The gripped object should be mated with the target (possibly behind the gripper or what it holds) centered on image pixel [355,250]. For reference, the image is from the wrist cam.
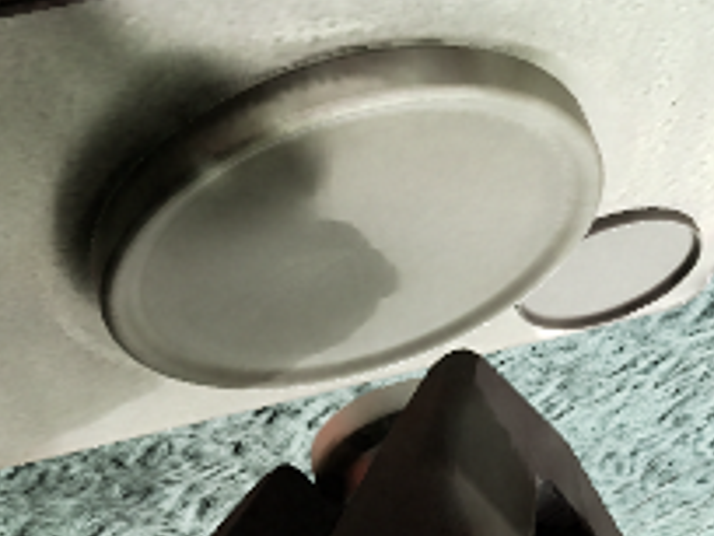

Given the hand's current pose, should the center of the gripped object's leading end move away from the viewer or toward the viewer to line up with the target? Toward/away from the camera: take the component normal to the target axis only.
toward
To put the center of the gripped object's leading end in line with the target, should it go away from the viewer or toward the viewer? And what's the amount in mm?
3 mm toward
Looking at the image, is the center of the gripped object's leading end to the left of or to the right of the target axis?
left
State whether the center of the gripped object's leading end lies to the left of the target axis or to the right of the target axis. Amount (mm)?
1 mm left
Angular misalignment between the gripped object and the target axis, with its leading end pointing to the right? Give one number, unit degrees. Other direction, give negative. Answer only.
+1
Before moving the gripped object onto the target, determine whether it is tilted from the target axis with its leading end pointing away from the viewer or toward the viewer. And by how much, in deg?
8 degrees away
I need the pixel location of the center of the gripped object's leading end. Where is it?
(405, 435)
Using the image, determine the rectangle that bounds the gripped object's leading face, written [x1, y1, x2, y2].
[308, 373, 502, 492]
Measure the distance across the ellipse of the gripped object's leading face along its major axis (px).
200
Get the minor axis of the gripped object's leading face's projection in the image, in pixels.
108
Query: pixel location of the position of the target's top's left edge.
(108, 333)
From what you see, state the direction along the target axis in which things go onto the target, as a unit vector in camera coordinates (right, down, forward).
[-0.27, -0.85, 0.45]
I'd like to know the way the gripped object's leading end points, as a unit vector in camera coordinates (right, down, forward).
[-0.24, -0.78, 0.58]
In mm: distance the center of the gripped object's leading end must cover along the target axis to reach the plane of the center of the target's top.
17 mm
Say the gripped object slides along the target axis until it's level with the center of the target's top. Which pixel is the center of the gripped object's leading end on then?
(350, 268)
